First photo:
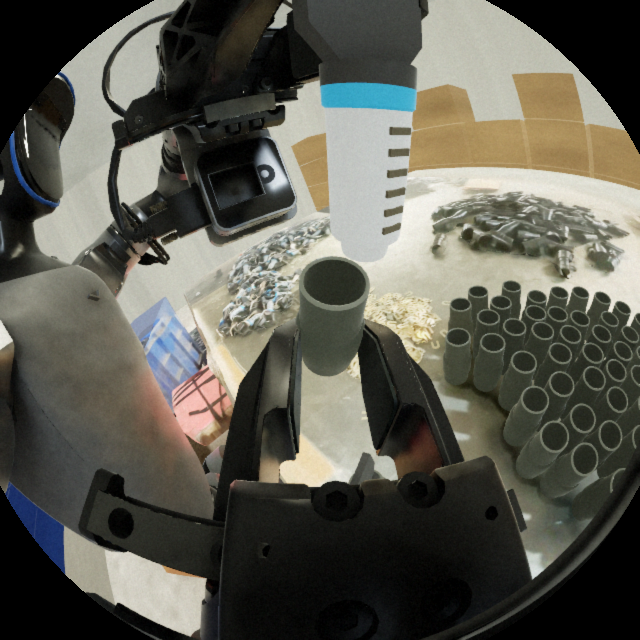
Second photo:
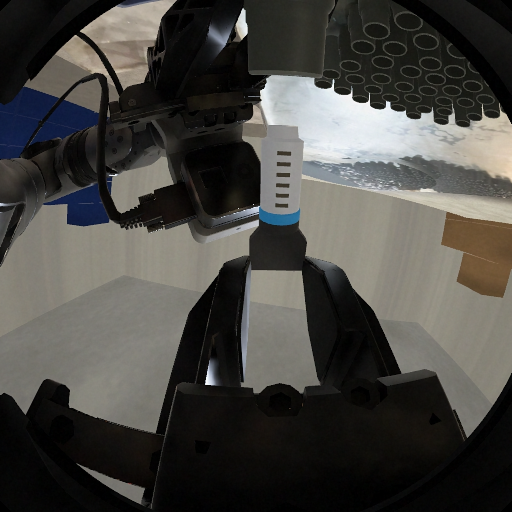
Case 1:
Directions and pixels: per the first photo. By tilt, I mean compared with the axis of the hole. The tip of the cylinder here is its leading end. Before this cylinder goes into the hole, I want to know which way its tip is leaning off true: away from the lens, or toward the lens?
Toward the lens
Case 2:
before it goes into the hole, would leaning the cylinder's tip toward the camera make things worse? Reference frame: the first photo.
yes
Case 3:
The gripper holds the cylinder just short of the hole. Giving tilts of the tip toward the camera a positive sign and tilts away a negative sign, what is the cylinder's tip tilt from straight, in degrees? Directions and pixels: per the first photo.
+6°
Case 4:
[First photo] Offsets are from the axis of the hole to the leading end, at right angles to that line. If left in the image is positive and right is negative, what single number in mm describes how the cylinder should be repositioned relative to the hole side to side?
+6.0 mm
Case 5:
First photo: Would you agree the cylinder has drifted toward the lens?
Yes
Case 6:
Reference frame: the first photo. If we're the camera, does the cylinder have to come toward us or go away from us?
away from us
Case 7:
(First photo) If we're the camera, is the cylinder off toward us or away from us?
toward us
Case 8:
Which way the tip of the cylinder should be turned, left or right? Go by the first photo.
It should be turned to the left.
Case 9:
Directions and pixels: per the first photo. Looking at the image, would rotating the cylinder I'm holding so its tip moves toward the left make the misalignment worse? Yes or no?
No
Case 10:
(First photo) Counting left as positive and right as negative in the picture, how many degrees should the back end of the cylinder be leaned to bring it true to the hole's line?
-6°
